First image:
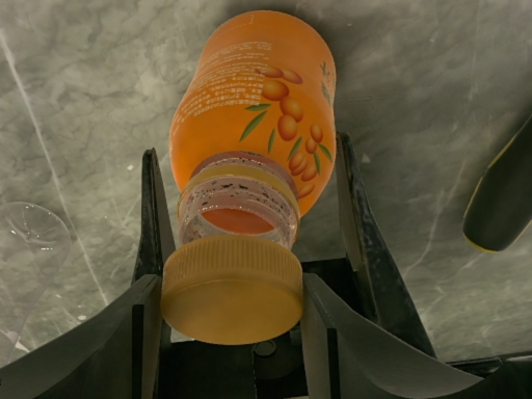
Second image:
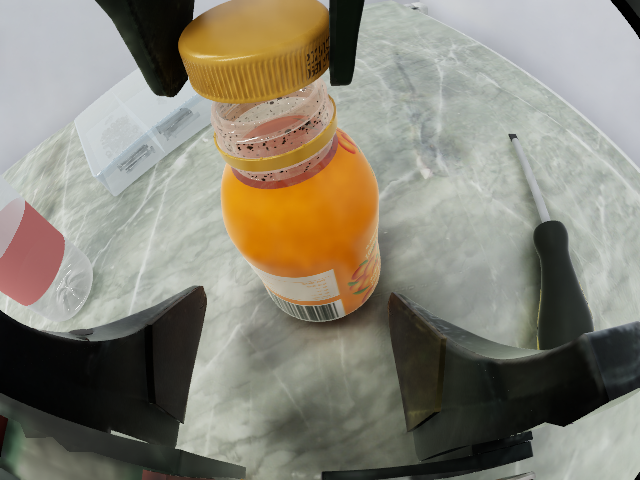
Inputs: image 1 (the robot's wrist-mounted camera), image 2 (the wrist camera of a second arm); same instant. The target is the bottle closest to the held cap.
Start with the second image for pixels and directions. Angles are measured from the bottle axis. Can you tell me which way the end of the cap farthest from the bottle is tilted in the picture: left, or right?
Right
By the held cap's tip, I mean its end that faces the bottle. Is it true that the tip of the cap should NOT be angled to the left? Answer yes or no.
yes
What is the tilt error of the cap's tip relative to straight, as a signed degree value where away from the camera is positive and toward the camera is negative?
+9.4°
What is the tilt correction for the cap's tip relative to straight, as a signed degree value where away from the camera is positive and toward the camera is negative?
-9.4°
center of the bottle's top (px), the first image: (232,245)
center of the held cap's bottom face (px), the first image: (233,275)
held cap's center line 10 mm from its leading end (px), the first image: (232,306)
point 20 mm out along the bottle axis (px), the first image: (222,298)
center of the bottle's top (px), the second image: (264,90)
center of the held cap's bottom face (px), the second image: (259,57)
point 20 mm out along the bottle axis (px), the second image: (245,30)
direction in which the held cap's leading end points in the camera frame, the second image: [0.04, 0.42, 0.90]
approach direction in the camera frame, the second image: [0.16, 0.54, 0.83]
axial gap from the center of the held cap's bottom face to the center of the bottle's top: 11 mm
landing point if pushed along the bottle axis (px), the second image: (269,90)
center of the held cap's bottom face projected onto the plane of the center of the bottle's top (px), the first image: (238,247)
